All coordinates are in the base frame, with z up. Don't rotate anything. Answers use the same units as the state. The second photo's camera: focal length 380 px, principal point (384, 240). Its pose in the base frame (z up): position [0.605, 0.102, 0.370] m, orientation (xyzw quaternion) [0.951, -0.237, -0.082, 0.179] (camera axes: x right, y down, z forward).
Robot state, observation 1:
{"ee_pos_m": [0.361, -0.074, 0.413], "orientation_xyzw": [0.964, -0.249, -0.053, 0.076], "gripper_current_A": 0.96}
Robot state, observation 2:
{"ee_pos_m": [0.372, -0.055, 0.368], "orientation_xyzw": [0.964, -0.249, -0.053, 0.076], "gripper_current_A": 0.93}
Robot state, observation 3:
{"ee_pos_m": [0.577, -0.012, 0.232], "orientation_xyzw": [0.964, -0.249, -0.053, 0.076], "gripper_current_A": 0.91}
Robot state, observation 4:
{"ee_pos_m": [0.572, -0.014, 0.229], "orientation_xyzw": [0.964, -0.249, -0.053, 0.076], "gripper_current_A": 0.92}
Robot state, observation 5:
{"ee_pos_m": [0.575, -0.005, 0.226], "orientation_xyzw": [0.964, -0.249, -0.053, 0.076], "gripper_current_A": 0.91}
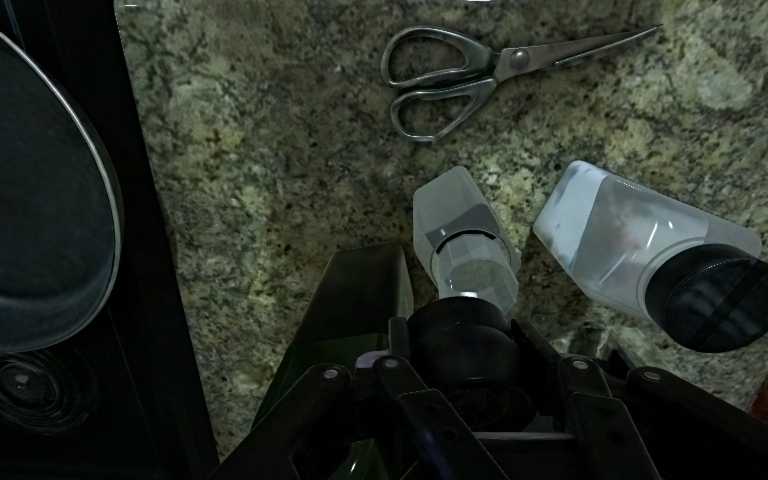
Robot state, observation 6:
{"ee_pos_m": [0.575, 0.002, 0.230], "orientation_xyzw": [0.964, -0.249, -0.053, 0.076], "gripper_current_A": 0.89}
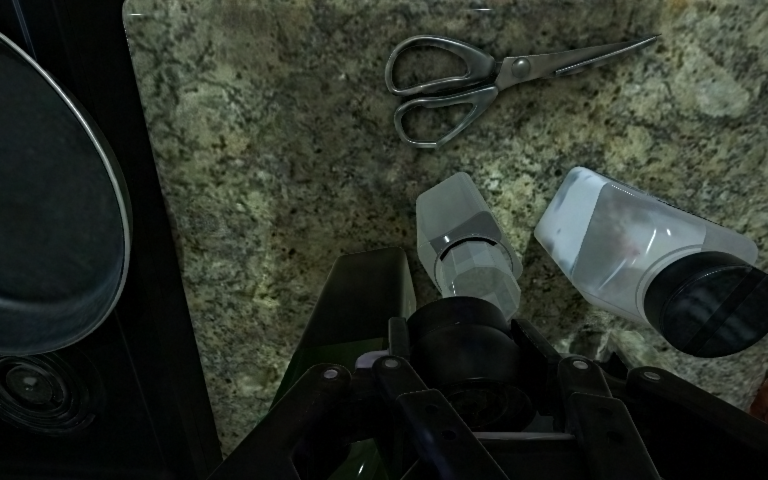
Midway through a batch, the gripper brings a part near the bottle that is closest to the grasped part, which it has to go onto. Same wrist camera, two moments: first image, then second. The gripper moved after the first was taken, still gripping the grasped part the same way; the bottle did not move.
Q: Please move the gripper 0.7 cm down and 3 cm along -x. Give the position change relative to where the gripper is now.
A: [-0.030, 0.000, -0.007]

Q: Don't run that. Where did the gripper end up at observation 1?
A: [0.361, -0.074, 0.413]
